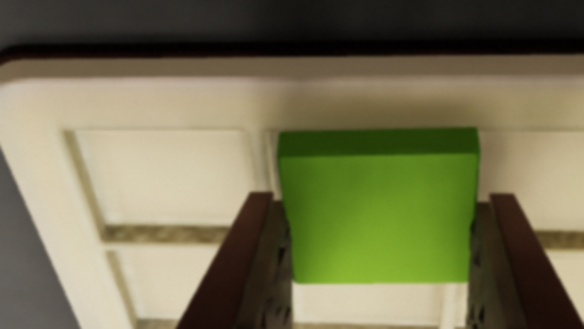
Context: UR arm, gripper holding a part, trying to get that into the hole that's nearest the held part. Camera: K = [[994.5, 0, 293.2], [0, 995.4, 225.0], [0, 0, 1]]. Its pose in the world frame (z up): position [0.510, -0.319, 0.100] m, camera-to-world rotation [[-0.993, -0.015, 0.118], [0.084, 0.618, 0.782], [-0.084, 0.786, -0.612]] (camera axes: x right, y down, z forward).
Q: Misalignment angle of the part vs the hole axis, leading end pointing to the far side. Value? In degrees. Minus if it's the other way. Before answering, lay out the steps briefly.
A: Leading end at (379, 200)
10 mm back along its center line: (379, 253)
If it were straight, that would be at (377, 257)
The difference has a component of 4.3 px to the near side
At about 4.45 px/mm, that's 4.3 / 4.45 = 1.0 mm
Its back end leans asin(1.0 / 10) = 6° that way, so its leading end points to the far side
=> 6
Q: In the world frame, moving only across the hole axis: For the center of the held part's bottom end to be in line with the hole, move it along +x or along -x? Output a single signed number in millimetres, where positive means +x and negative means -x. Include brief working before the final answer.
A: Move right ≈ -2.7 mm, along [-1.00, 0.05, 0.00]
Move to the far side ≈ 4.6 mm, along [0.05, 1.00, 0.00]
x: -2.7 × -1.0 + 4.6 × 0.05 = 2.9 mm
=> 2.9
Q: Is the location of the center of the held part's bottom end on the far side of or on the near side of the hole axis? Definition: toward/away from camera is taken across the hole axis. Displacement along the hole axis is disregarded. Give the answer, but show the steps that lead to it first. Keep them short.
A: Leading end at (379, 200), hole at (361, 192)
Gap along the axis ≈ 5.1 mm
Pushed straight in, it lands at (380, 172)
Its miss has a component of 20.8 px to the near side
Scale that way ≈ 4.49 px/mm
Offset = 20.8 / 4.49 = 4.6 mm
=> near side
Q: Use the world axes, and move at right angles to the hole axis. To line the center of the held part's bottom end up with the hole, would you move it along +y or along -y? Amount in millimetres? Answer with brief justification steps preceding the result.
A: Move right ≈ -2.7 mm, along [-1.00, 0.05, 0.00]
Move to the far side ≈ 4.6 mm, along [0.05, 1.00, 0.00]
y: -2.7 × 0.05 + 4.6 × 1.0 = 4.5 mm
=> 4.5 mm +y
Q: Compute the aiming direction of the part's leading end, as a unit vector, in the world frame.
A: [0.03, 0.10, -1.00]
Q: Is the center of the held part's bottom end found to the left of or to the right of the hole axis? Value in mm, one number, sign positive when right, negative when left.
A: 2.7
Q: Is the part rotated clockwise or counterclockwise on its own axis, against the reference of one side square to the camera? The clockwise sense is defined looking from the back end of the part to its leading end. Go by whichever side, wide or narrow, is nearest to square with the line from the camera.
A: counterclockwise
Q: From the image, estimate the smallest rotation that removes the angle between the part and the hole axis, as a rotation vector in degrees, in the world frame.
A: [-5, 2, 0]
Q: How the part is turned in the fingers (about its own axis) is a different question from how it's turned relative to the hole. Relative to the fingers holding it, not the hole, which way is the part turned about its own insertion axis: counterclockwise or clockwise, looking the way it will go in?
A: Counterclockwise
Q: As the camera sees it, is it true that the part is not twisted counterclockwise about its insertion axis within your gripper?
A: No
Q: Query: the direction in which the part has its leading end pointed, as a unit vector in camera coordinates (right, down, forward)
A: [0.06, -0.72, 0.69]
